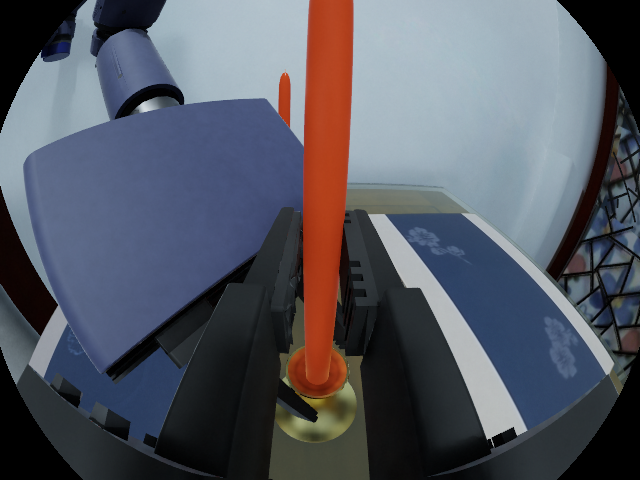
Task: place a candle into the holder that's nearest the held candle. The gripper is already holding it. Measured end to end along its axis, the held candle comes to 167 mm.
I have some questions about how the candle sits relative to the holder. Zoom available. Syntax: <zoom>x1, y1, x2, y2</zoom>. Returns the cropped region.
<zoom>250, 320, 370, 440</zoom>
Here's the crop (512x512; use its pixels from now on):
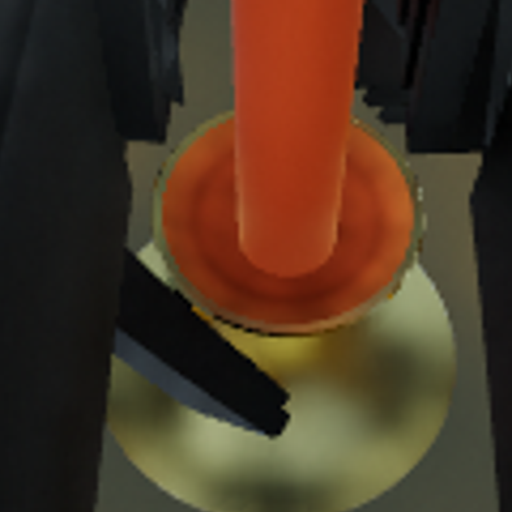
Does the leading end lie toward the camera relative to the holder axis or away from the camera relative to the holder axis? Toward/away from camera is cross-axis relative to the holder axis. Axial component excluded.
Toward
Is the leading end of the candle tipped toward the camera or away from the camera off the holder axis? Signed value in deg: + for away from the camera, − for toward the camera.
-3
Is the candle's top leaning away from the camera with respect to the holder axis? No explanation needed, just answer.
Yes
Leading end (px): [287, 238]
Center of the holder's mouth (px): [287, 210]
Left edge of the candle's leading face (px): [239, 234]
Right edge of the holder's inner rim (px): [408, 217]
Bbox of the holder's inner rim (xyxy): [167, 111, 408, 319]
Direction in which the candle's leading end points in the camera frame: [-0.03, 0.87, 0.50]
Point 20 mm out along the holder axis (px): [294, 137]
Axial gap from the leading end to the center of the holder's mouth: 4 mm
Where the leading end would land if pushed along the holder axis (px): [286, 249]
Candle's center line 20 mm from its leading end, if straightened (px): [293, 166]
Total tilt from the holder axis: 4°
